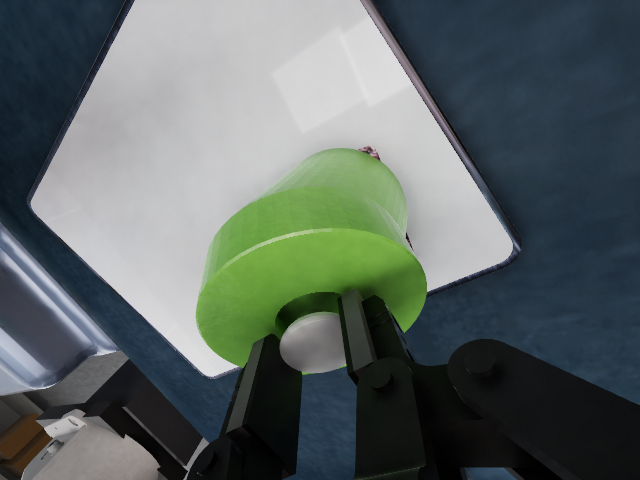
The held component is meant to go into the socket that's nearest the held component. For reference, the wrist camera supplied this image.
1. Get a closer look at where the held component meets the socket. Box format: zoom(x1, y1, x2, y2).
zoom(230, 230, 380, 380)
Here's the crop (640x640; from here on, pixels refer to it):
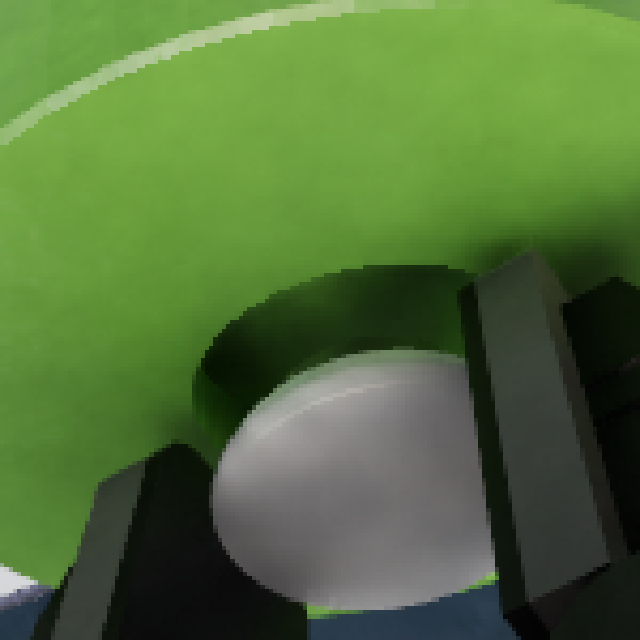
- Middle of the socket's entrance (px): (371, 382)
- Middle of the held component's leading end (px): (375, 417)
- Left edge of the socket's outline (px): (194, 416)
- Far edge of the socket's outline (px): (388, 476)
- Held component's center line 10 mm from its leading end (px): (390, 511)
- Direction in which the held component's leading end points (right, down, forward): [-0.13, -0.51, 0.85]
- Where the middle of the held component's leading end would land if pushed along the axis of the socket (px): (369, 381)
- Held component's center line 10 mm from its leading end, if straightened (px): (394, 522)
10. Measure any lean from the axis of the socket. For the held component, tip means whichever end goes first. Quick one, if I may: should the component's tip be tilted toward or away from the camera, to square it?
Toward
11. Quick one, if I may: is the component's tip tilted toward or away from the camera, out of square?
Away
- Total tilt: 9°
